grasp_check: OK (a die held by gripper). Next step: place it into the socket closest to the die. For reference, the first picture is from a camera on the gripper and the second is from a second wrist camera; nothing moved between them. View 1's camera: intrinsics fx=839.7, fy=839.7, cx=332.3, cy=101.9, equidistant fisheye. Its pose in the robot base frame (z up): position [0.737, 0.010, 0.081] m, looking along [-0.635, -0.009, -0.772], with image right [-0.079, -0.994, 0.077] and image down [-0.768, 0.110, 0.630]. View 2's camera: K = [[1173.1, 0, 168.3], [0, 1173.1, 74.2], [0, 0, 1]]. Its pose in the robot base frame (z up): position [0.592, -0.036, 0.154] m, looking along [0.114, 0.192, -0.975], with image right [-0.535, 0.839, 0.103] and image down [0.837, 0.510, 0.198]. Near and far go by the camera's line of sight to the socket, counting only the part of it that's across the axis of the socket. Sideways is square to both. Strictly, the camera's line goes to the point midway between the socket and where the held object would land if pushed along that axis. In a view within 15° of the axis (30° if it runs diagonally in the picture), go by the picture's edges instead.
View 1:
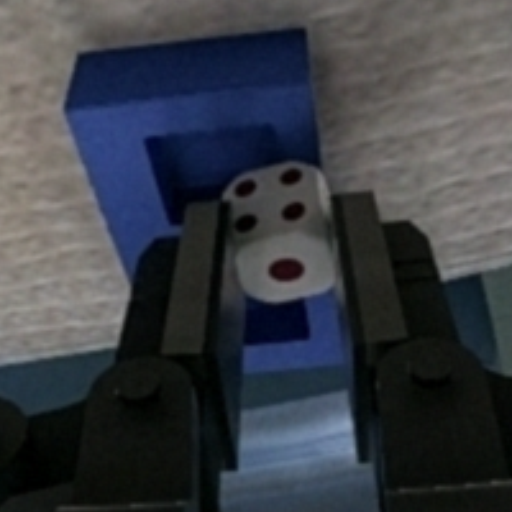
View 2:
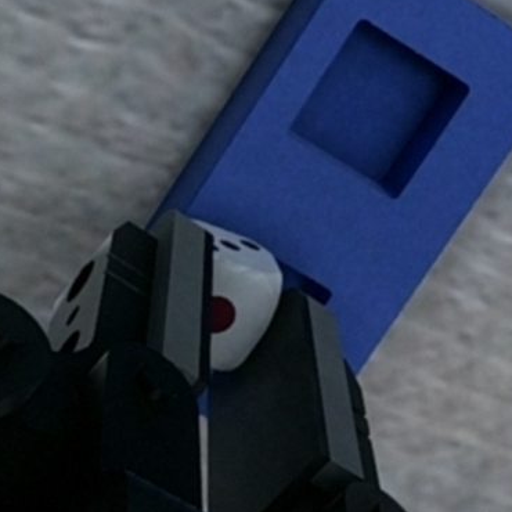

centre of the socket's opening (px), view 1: (218, 178)
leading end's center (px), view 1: (281, 197)
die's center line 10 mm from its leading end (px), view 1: (284, 241)
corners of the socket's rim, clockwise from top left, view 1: (141, 137), (274, 122), (289, 215), (169, 227)
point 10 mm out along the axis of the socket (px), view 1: (217, 221)
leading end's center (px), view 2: (202, 273)
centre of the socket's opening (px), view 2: (242, 315)
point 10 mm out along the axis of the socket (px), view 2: (253, 341)
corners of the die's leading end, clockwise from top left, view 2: (175, 210), (269, 245), (229, 335), (136, 302)
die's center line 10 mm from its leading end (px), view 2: (210, 298)
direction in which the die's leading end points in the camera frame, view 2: [-0.09, -0.20, 0.98]
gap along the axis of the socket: 2.8 mm
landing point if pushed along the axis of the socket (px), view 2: (200, 267)
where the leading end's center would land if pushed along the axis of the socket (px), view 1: (281, 186)
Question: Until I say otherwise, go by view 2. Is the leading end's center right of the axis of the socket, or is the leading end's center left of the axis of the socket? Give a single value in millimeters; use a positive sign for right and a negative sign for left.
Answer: -3.4
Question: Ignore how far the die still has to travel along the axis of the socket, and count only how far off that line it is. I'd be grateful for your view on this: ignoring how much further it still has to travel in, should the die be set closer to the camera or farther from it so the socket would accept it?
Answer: farther
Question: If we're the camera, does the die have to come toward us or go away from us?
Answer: away from us
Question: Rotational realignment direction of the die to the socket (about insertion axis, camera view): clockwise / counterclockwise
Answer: clockwise
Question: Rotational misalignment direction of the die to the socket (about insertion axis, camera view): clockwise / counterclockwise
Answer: counterclockwise
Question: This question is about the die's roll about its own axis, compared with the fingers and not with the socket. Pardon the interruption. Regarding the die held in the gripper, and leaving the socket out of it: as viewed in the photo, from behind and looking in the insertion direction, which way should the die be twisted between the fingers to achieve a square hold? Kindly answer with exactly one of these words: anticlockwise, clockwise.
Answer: clockwise
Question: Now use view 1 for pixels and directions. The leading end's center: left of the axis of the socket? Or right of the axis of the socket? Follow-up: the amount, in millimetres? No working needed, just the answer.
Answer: 10.7 mm right
